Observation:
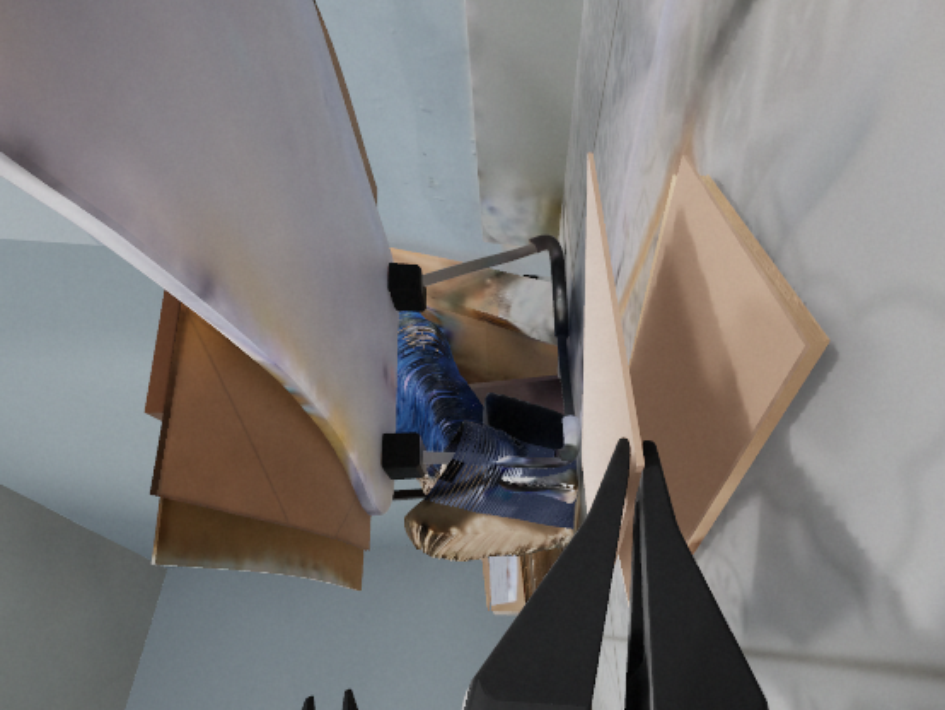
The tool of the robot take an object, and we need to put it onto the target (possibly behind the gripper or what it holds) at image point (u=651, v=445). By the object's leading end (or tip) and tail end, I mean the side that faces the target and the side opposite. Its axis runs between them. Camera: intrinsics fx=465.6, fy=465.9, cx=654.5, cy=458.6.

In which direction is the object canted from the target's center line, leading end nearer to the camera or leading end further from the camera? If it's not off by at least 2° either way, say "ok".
Nearer
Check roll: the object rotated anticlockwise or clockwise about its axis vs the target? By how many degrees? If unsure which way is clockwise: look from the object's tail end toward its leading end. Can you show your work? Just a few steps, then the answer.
Across its leading end, its midline runs from (586, 365) to (611, 578)
Matched to the target, that would run from (586, 376) to (612, 571)
So it's rolled about 9° clockwise
So: Clockwise, 9°
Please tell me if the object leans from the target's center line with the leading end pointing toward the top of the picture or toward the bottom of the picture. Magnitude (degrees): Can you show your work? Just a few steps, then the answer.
Leading end at (597, 460)
10 mm back along its center line: (580, 461)
If it were straight, that would be at (580, 461)
The difference has a component of 0.4 px toward the bottom of the picture
At about 1.77 px/mm, that's 0.4 / 1.77 = 0.2 mm
Its tail end leans asin(0.2 / 10) = 1° that way, so its leading end points toward the top of the picture
So: Up, 1°
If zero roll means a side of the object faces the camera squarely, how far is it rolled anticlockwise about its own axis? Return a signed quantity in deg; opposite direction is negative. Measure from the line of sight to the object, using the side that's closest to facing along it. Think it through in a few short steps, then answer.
Across its leading end, its midline runs from (586, 365) to (611, 578)
Square to the camera, that would run from (588, 343) to (606, 577)
So it's rolled about 26° anticlockwise
So: 26
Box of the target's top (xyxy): [603, 158, 770, 619]
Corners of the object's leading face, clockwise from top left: (593, 144), (644, 465), (600, 616), (584, 459)
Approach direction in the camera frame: [0.95, -0.05, 0.31]
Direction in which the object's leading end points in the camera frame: [0.98, -0.07, 0.20]
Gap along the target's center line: 32.9 mm
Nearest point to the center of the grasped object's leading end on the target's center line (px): (597, 448)
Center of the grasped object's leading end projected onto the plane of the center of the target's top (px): (652, 457)
